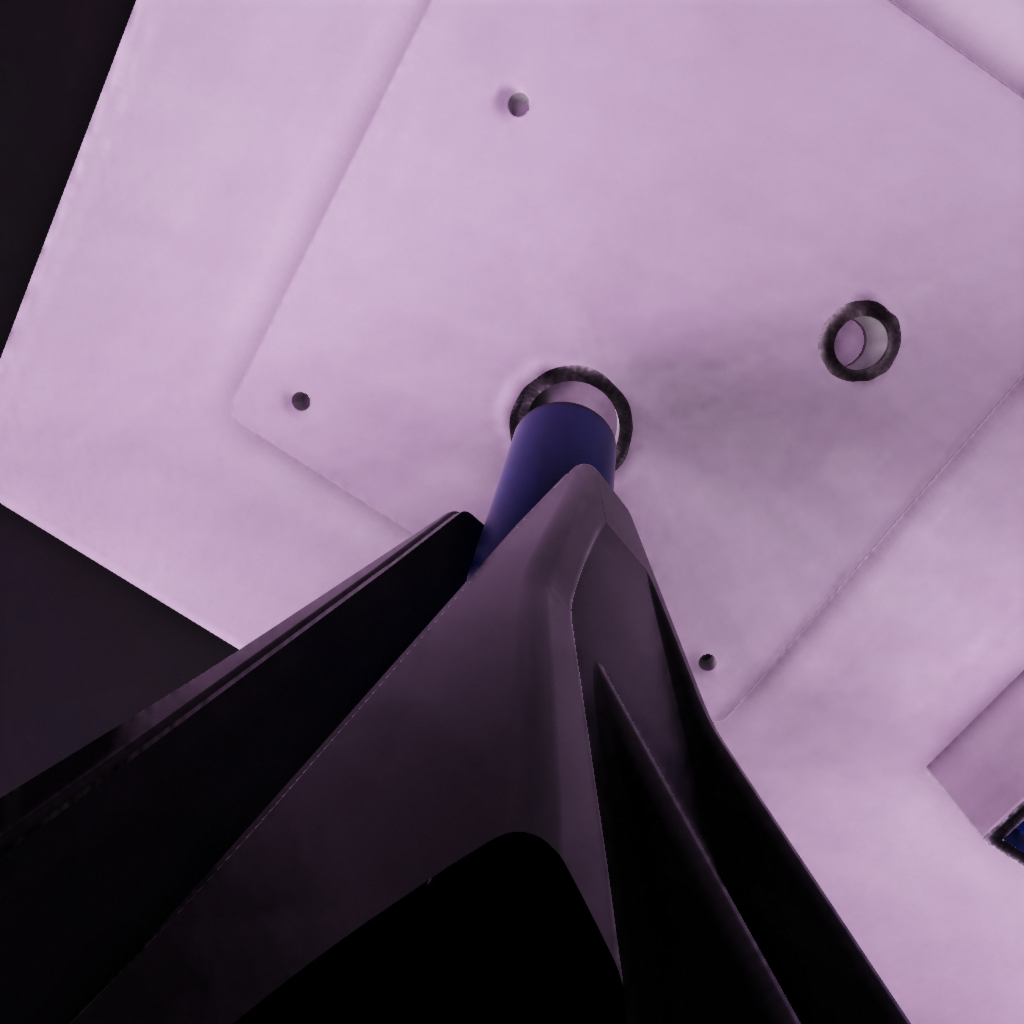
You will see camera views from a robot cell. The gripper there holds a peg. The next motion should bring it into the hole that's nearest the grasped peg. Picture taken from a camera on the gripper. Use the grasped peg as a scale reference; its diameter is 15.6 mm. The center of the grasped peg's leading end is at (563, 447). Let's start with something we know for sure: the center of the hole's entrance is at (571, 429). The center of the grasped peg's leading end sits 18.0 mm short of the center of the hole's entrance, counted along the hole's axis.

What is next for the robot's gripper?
Swing the peg's back end 4° right and 21° up in the image, pivoting on its leading end. Shift the peg 0.9 mm right. Then push it straight in.
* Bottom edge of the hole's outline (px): (570, 476)
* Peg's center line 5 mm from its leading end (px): (560, 464)
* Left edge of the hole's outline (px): (523, 429)
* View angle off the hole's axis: 8°
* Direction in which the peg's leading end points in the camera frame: [0.16, -0.58, 0.80]
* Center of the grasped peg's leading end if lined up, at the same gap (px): (569, 445)
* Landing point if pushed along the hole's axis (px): (566, 431)
